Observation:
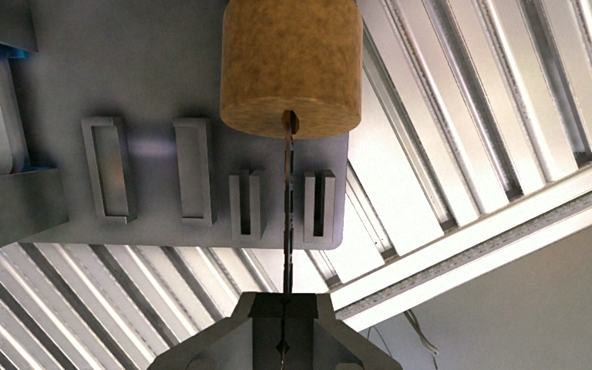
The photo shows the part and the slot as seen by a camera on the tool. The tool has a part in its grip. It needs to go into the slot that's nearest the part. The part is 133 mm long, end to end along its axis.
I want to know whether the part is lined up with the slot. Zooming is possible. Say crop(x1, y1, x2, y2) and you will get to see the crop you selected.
crop(120, 50, 400, 330)
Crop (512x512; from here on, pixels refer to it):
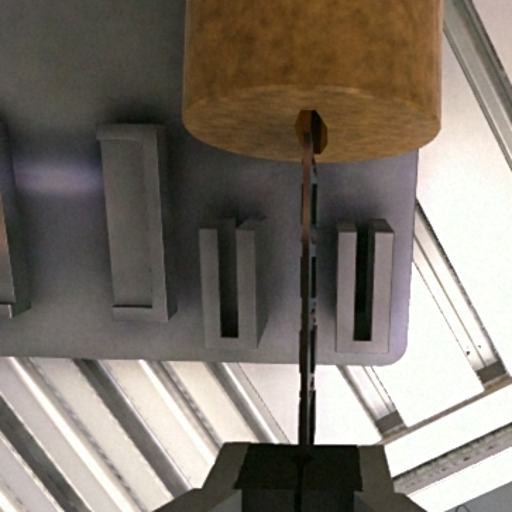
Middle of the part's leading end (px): (311, 152)
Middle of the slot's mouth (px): (312, 136)
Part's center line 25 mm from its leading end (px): (309, 267)
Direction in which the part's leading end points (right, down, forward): [0.01, -1.00, 0.05]
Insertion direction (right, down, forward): [0.02, -1.00, 0.03]
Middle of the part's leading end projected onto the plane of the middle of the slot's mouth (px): (311, 139)
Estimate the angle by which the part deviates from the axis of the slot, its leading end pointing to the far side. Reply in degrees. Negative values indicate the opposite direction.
1
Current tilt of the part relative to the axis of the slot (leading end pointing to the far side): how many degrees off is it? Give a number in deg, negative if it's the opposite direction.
1
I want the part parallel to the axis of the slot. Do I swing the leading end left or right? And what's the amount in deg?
1° right
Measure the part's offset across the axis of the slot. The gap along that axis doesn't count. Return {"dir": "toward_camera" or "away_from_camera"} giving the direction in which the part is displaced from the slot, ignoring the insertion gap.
{"dir": "away_from_camera"}
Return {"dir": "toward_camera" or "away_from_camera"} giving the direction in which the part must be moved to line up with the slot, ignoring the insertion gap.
{"dir": "toward_camera"}
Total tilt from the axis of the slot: 2°
